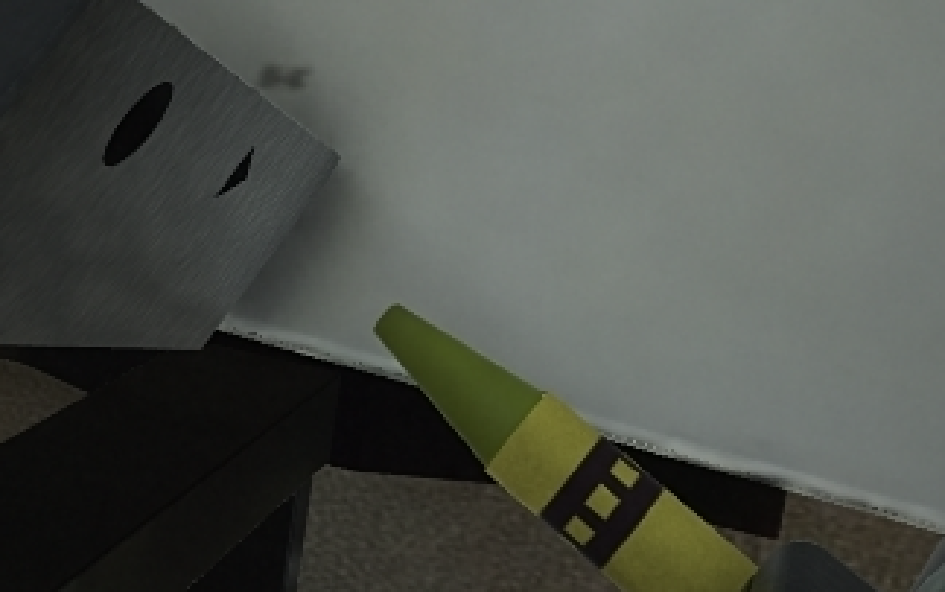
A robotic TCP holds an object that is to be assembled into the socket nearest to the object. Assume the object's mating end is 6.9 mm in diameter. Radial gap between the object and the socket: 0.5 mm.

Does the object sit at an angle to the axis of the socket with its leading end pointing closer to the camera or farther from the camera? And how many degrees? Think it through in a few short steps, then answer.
If it were straight, the object would be seen about 83° from end-on
It's seen about 82° from end-on
Its back end leans 83 - 82 = 1° closer to the camera, so its leading end points farther from the camera
=> 1 degree farther

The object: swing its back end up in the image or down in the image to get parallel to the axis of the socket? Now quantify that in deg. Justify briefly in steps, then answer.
Leading end at (383, 316)
30 mm back along its center line: (686, 575)
If it were straight, that would be at (699, 555)
The difference has a component of 23.6 px down in the image
At about 13.54 px/mm, that's 23.6 / 13.54 = 1.7 mm
Its back end leans asin(1.7 / 30) = 3° that way, so its leading end points up in the image
=> 3 degrees up

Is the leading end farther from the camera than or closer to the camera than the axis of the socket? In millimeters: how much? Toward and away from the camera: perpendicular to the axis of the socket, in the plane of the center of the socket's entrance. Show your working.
Leading end at (383, 316), socket at (138, 124)
Gap along the axis ≈ 22.4 mm
Pushed straight in, it lands at (164, 149)
Its miss has a component of 35.4 px farther from the camera
Scale that way ≈ 3.8 px/mm
Offset = 35.4 / 3.8 = 9.3 mm
=> 9.3 mm farther
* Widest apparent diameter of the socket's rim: 106 px
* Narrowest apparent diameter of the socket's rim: 32 px
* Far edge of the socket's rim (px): (151, 133)
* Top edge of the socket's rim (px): (171, 83)
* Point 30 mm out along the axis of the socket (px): (458, 366)
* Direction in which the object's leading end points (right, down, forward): [-0.76, -0.61, 0.20]
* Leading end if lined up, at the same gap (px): (374, 303)
